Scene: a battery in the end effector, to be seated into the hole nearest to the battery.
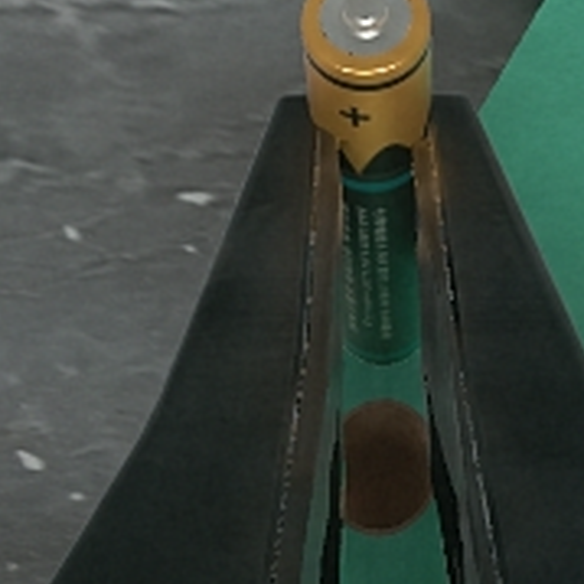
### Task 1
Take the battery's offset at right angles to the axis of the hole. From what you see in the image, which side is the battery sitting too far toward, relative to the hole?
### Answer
The right
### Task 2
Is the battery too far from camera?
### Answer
Yes
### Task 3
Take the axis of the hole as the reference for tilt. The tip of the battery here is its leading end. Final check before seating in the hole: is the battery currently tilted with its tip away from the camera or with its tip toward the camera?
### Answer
It is tilted with its tip 10° away from the camera.
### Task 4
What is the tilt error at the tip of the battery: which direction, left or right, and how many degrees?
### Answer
Left, 4°
